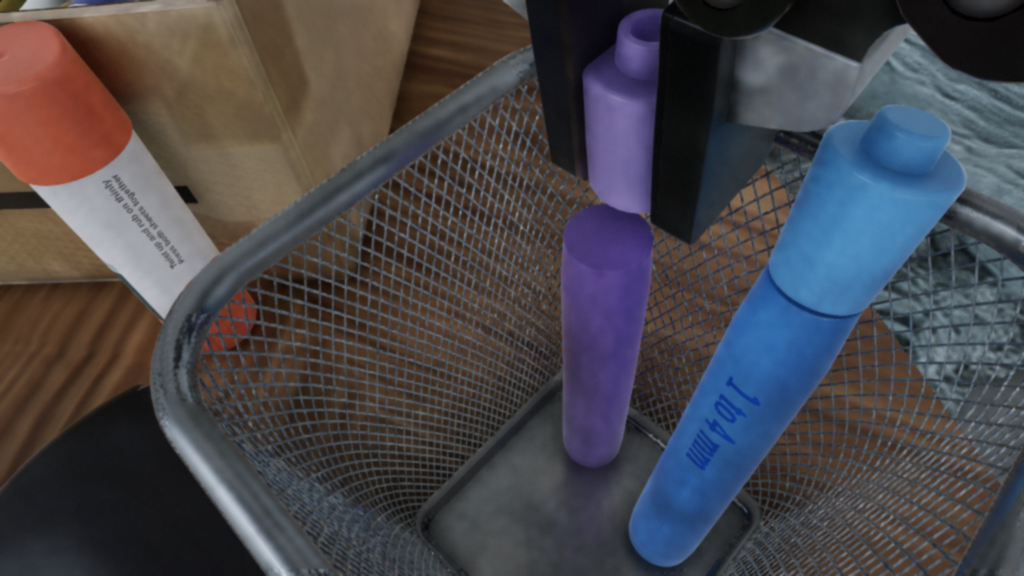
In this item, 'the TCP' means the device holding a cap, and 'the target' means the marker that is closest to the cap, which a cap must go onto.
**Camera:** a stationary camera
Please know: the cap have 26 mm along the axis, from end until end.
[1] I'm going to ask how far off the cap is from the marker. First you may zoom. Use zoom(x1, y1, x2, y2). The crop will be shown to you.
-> zoom(400, 0, 790, 390)
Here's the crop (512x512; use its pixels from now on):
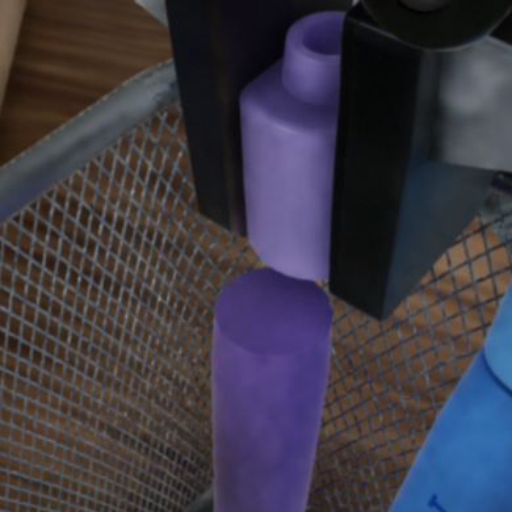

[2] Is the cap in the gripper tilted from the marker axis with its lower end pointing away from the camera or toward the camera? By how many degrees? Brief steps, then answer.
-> Lower end at (313, 234)
20 mm back along its center line: (329, 90)
If it were straight, that would be at (334, 90)
The difference has a component of 0.3 px away from the camera
At about 6.1 px/mm, that's 0.3 / 6.1 = 0.0 mm
Its top leans asin(0.0 / 20) = 0° that way
So: 0°

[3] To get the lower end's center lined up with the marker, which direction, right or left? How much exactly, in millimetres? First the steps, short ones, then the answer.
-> Lower end at (313, 234), marker at (273, 309)
Gap along the axis ≈ 12.7 mm
Pushed straight on, it lands at (303, 303)
Its miss has a component of 28.7 px right
Scale that way ≈ 7.63 px/mm
Offset = 28.7 / 7.63 = 3.8 mm
So: left, 3.8 mm

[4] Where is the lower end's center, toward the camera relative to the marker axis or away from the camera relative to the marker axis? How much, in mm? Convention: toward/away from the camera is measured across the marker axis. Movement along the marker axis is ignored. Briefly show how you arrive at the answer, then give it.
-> Lower end at (313, 234), marker at (273, 309)
Gap along the axis ≈ 12.7 mm
Pushed straight on, it lands at (303, 303)
Its miss has a component of 9.6 px away from the camera
Scale that way ≈ 5.75 px/mm
Offset = 9.6 / 5.75 = 1.7 mm
So: away, 1.7 mm

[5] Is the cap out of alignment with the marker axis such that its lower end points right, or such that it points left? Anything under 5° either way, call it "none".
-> none

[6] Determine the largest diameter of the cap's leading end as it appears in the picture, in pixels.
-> 134 px

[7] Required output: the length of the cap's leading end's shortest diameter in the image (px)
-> 94 px

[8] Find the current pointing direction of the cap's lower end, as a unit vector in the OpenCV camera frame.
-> [0.08, 0.58, 0.81]

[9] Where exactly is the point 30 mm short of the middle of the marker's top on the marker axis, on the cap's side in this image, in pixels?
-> (292, 121)
